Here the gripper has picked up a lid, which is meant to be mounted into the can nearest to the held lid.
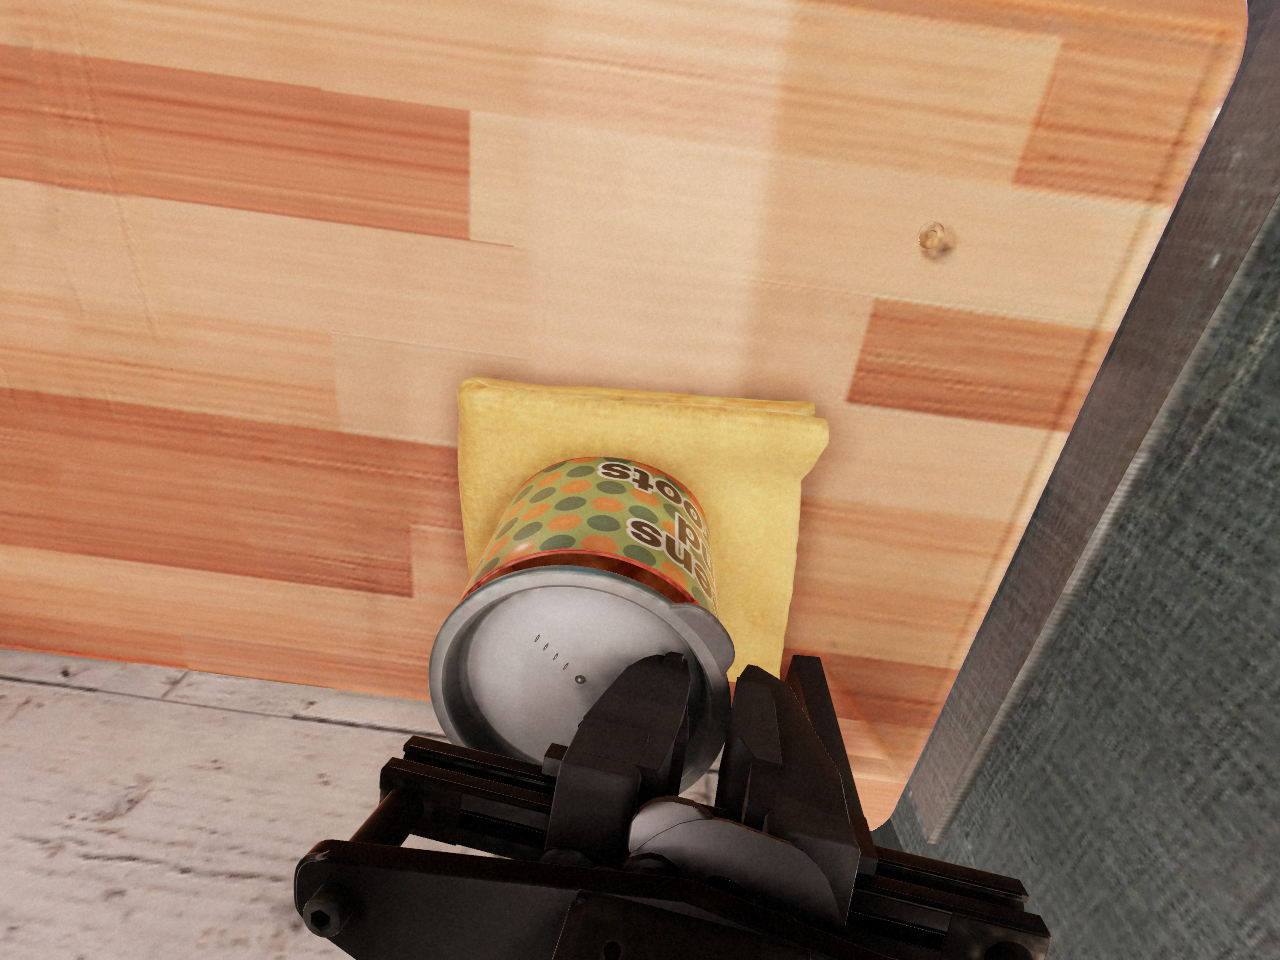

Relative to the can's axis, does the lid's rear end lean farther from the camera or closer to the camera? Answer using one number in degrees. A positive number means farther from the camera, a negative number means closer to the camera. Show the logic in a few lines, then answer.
If it were straight, the lid would be seen about 45° from end-on
It's seen about 42° from end-on
Its rear end leans 45 - 42 = 3° closer to the camera, so its leading end points farther from the camera
Answer: -3

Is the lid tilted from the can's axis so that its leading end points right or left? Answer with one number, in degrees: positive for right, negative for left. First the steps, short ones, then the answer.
Leading end at (581, 683)
10 mm back along its center line: (572, 715)
If it were straight, that would be at (575, 717)
The difference has a component of 3.2 px left
At about 4.75 px/mm, that's 3.2 / 4.75 = 0.7 mm
Its rear end leans asin(0.7 / 10) = 4° that way, so its leading end points right
Answer: 4

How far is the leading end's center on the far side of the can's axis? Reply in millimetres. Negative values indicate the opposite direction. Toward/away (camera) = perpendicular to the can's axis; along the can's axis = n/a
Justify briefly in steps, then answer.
Leading end at (581, 683), can at (583, 667)
Gap along the axis ≈ 3.2 mm
Pushed straight in, it lands at (583, 672)
Its miss has a component of 5.4 px farther from the camera
Scale that way ≈ 3.31 px/mm
Offset = 5.4 / 3.31 = 1.6 mm
Answer: 1.6

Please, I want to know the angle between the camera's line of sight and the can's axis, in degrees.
43

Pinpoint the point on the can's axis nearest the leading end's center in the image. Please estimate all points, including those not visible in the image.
(581, 677)
